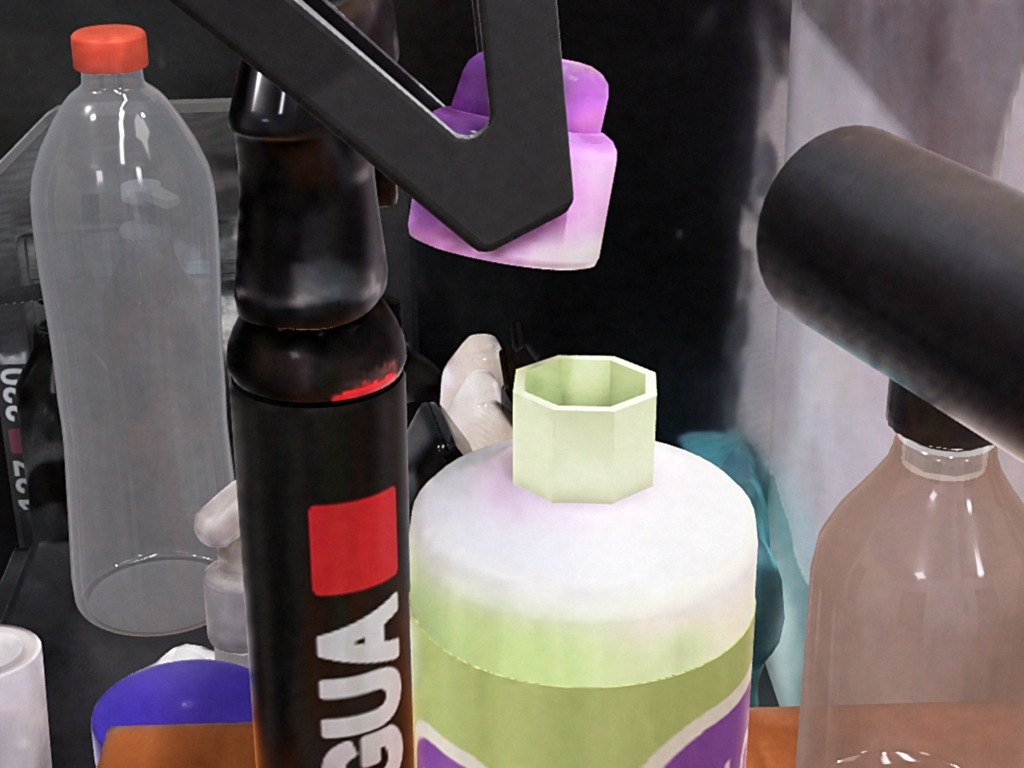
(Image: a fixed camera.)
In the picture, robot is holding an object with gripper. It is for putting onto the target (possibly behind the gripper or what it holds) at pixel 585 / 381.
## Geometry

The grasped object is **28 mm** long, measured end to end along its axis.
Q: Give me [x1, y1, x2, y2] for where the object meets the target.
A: [200, 30, 700, 530]
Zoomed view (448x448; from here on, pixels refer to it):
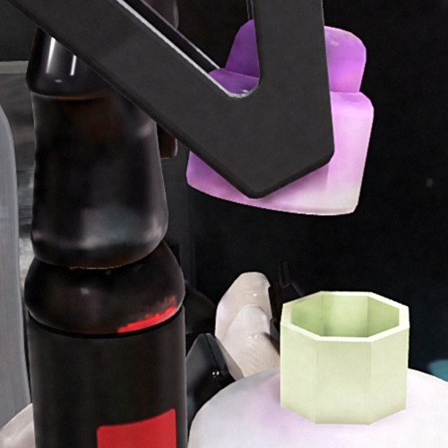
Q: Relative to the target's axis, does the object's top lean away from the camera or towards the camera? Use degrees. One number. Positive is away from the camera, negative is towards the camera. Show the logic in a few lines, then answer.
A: If it were straight, the object would be seen about 71° from end-on
It's seen about 82° from end-on
Its top leans 82 - 71 = 11° away from the camera, so its bottom points towards the camera
Answer: 11
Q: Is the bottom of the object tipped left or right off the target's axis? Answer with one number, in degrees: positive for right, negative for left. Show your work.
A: Bottom at (270, 197)
10 mm back along its center line: (281, 135)
If it were straight, that would be at (270, 136)
The difference has a component of 10.6 px right
At about 6.36 px/mm, that's 10.6 / 6.36 = 1.7 mm
Its top leans asin(1.7 / 10) = 10° that way, so its bottom points left
Answer: -10
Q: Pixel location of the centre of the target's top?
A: (344, 315)
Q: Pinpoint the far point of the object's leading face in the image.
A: (270, 185)
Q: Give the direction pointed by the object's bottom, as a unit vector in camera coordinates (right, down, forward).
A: [-0.17, 0.96, 0.21]
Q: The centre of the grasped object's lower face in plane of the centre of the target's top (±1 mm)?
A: no
